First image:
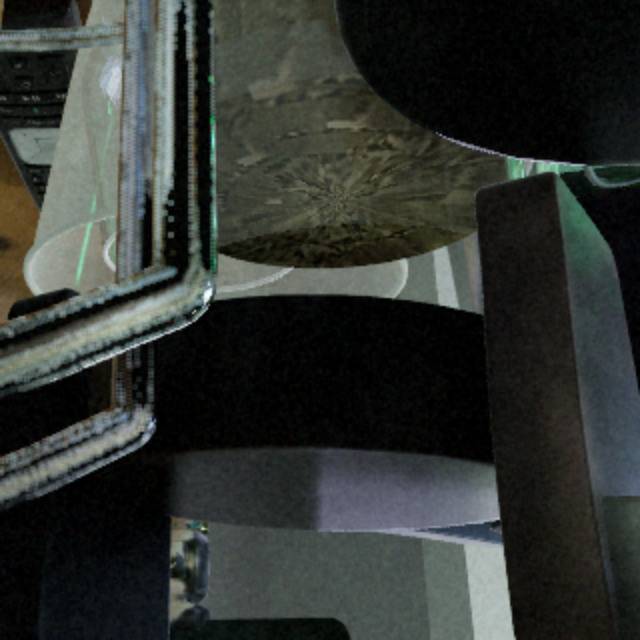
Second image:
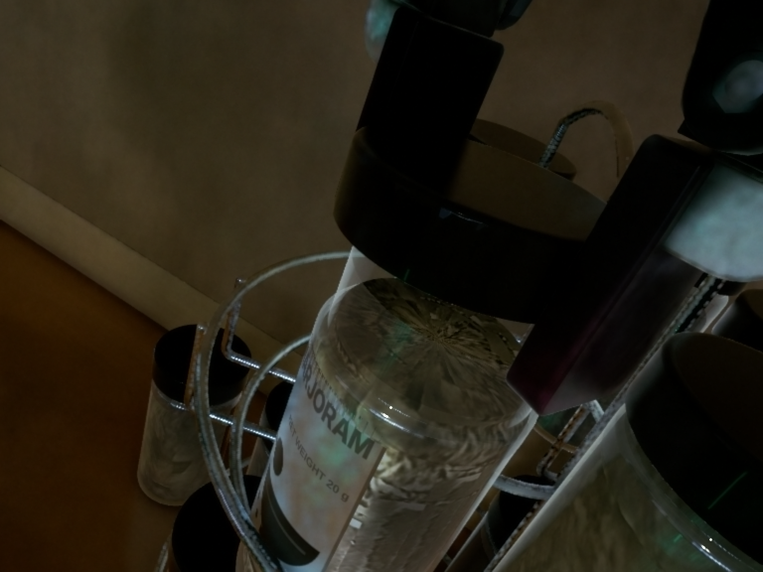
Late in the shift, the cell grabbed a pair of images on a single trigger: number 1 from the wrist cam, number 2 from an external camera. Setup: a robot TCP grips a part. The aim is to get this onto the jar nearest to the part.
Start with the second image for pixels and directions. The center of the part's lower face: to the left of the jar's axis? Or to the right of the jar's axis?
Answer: left
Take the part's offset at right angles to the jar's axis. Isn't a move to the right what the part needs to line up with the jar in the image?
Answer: Yes
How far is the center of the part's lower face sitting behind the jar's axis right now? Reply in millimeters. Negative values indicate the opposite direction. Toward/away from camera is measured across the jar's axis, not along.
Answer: 1.6
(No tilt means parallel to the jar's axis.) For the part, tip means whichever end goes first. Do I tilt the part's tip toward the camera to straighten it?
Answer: No.
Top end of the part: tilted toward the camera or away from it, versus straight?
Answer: Away
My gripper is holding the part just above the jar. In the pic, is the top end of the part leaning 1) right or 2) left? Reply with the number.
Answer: 2
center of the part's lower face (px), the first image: (320, 369)
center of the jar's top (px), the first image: (336, 201)
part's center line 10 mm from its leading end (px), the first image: (319, 471)
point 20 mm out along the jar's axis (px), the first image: (348, 385)
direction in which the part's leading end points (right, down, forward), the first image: [0.03, -0.90, 0.44]
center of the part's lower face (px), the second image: (465, 244)
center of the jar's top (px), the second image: (438, 338)
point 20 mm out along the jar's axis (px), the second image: (484, 243)
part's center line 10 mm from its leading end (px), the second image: (488, 189)
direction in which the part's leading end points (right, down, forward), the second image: [-0.29, 0.84, 0.46]
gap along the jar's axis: 17.7 mm
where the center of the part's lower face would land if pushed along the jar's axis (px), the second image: (426, 327)
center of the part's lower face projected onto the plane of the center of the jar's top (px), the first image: (312, 209)
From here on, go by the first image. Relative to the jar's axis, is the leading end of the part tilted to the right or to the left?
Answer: right
